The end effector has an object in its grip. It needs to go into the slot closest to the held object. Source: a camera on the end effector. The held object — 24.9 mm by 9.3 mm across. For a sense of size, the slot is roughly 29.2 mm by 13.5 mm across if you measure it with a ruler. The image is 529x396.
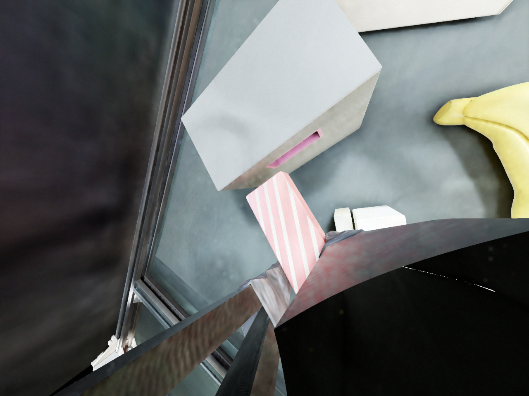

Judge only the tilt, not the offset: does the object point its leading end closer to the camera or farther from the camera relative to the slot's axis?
Farther
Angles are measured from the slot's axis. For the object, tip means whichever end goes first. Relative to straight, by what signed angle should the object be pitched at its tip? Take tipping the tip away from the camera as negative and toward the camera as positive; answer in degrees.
+7°
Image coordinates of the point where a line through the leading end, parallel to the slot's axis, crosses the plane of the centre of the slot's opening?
(258, 171)
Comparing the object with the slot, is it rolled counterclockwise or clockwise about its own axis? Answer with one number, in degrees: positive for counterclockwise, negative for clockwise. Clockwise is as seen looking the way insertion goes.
-1
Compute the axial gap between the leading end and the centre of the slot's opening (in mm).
8.4 mm
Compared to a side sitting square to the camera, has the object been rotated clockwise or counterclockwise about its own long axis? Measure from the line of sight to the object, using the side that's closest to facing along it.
Counterclockwise
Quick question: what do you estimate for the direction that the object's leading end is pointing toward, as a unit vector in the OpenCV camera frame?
[-0.47, -0.85, 0.23]
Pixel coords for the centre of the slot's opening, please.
(294, 151)
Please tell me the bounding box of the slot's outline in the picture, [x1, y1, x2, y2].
[268, 130, 320, 167]
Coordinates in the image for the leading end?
(265, 184)
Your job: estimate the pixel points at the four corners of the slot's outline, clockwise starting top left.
(268, 165), (317, 130), (320, 137), (276, 167)
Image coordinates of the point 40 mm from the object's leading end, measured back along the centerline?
(304, 253)
